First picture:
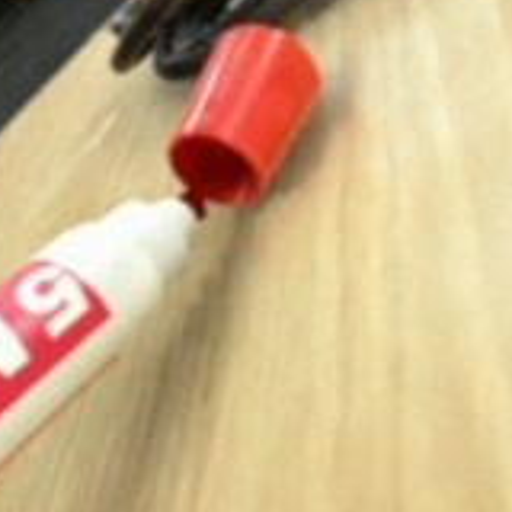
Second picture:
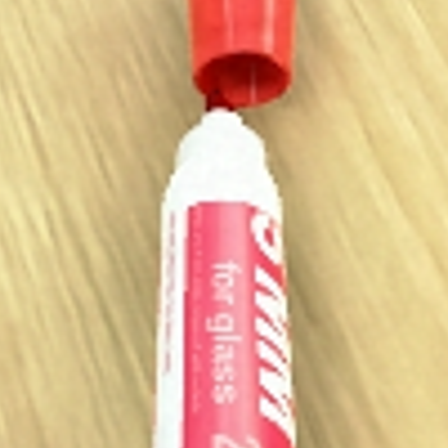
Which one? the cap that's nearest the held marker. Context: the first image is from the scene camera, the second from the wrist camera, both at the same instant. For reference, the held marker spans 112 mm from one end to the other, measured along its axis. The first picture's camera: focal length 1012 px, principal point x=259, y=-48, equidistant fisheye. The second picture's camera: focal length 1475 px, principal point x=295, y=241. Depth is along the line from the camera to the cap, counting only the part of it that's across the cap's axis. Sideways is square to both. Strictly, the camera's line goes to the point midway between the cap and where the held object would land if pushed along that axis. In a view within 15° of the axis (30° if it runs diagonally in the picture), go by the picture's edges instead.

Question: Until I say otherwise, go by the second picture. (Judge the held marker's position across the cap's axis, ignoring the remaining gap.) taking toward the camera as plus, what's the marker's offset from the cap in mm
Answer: -1.5 mm

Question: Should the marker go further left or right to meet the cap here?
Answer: right

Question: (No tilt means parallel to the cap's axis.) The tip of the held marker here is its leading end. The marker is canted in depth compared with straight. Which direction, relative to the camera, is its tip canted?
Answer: Away from the camera

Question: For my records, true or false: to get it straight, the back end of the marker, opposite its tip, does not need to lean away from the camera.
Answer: False
